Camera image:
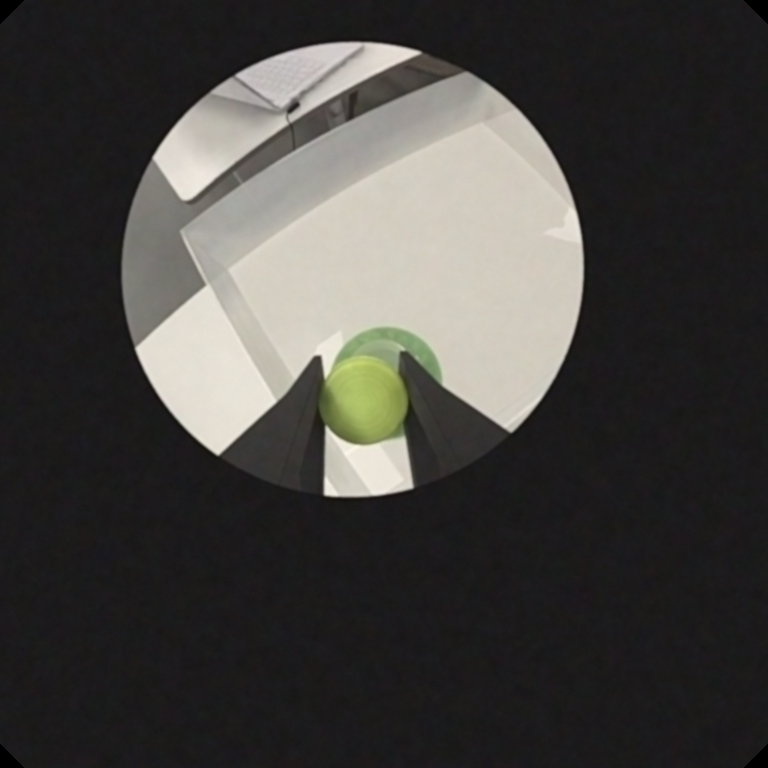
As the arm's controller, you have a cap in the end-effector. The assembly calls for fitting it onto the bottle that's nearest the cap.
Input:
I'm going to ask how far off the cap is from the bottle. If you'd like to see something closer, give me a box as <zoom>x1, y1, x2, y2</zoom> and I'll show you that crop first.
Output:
<zoom>250, 340, 460, 550</zoom>
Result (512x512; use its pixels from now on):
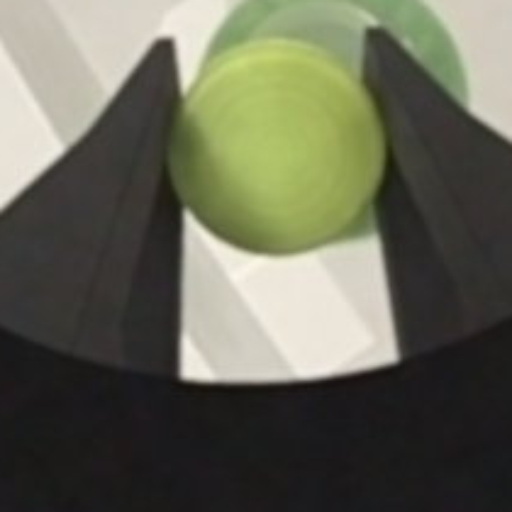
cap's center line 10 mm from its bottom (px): (276,151)
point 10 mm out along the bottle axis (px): (309,61)
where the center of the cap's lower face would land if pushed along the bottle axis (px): (290,151)

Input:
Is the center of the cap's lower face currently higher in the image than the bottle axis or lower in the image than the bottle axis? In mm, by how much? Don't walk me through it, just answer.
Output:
lower, 14 mm

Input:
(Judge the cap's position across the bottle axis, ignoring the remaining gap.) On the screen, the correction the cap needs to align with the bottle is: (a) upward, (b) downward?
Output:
(a) upward

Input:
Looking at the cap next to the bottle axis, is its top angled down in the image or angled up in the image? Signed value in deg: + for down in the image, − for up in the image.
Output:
11
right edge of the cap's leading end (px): (378,140)
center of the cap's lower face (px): (276,143)
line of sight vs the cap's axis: 7°
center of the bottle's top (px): (314,71)

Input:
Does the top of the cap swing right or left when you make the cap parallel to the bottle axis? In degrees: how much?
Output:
left, 8°

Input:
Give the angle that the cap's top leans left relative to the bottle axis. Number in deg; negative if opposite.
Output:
-8
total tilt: 13°
